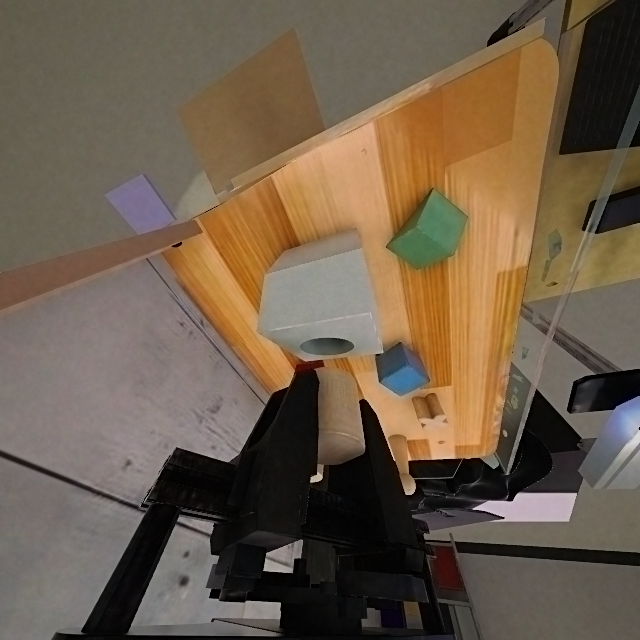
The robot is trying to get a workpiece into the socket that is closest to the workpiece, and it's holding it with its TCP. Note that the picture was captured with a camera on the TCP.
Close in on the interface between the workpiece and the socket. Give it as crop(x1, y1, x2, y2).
crop(260, 340, 420, 500)
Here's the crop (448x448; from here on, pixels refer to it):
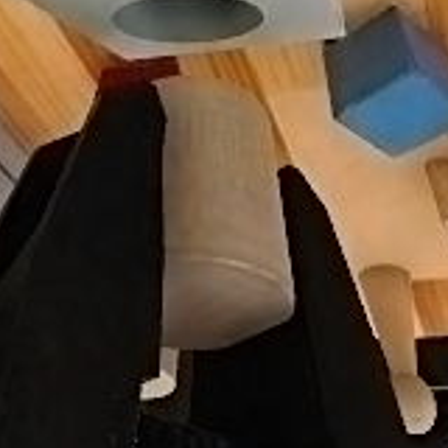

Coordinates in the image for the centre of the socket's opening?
(187, 21)

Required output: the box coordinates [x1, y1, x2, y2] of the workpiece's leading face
[109, 72, 269, 173]

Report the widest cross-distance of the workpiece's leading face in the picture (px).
160

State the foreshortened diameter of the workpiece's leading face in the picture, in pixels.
100

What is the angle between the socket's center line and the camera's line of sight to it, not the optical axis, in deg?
71

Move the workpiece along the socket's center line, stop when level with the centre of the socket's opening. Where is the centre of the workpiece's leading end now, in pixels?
(187, 21)

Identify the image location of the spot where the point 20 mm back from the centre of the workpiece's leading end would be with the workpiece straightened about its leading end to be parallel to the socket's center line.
(191, 252)

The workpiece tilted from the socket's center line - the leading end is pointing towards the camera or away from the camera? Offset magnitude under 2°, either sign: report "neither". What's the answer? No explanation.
Away

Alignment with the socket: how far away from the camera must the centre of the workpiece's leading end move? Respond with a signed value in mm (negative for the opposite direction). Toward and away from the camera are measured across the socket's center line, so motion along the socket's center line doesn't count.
0
